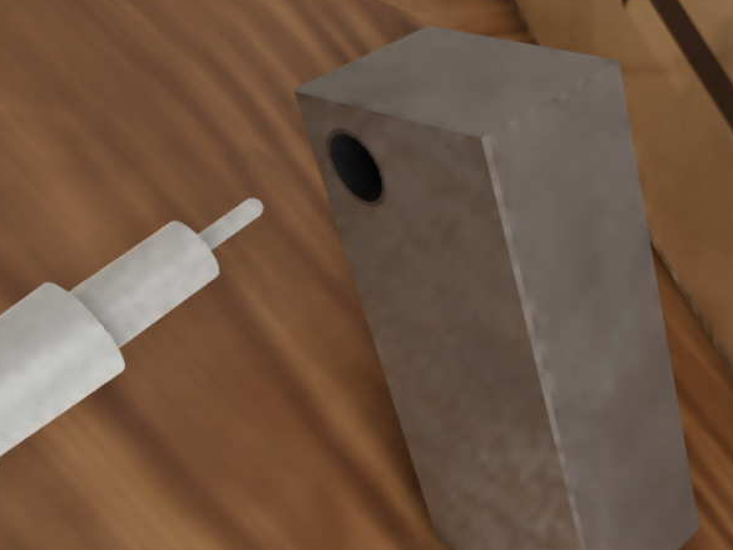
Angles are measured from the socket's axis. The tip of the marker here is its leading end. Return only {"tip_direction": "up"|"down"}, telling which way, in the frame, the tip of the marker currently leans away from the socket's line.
{"tip_direction": "up"}
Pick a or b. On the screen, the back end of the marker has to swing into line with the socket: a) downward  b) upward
b
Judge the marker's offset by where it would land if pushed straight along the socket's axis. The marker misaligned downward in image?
No
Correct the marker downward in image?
Yes
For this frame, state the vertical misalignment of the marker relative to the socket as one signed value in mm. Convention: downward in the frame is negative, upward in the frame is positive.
+2 mm
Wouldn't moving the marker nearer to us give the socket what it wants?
Yes
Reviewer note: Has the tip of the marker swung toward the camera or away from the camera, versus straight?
The tip has swung 2.9° toward the camera.
